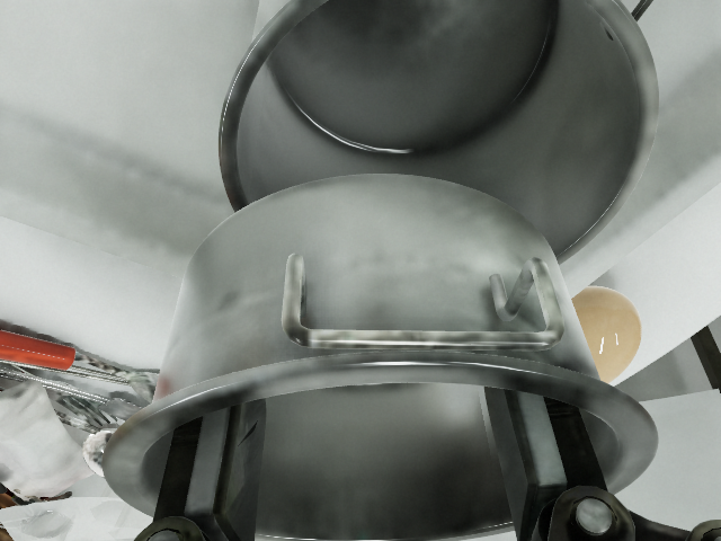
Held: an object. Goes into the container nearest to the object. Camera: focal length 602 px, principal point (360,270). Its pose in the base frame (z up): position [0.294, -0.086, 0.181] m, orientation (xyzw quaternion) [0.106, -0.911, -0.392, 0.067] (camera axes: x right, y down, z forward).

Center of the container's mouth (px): (435,172)
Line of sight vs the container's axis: 38.6°

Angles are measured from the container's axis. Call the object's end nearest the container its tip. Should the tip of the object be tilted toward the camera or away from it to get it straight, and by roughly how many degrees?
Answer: Away from the camera, 6.3°

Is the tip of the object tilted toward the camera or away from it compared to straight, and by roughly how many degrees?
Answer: Toward the camera, 6.3°

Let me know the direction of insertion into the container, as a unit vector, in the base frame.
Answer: [0.00, 0.00, -1.00]

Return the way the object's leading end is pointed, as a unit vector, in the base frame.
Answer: [0.02, -0.11, -0.99]

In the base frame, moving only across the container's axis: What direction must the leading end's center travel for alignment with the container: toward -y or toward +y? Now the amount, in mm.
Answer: 27.8 mm -y

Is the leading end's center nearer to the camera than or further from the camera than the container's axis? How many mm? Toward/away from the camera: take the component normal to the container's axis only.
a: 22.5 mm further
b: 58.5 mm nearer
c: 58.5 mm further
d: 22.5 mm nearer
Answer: a
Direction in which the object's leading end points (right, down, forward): [-0.03, -0.80, 0.60]
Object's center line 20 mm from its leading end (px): (374,371)
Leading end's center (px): (369,295)
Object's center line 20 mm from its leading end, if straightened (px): (374,366)

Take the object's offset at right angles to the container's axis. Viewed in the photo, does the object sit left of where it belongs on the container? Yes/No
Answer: Yes

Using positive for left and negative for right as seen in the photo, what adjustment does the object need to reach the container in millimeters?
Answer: -18.5 mm
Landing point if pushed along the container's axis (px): (367,252)
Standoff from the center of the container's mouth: 14.7 mm
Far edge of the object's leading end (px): (387,374)

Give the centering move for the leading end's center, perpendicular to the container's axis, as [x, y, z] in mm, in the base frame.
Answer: [-8.7, -27.8, 0.0]

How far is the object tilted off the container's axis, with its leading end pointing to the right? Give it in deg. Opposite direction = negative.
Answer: 1.1

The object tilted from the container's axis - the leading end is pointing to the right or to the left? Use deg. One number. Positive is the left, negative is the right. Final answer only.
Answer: -1.1
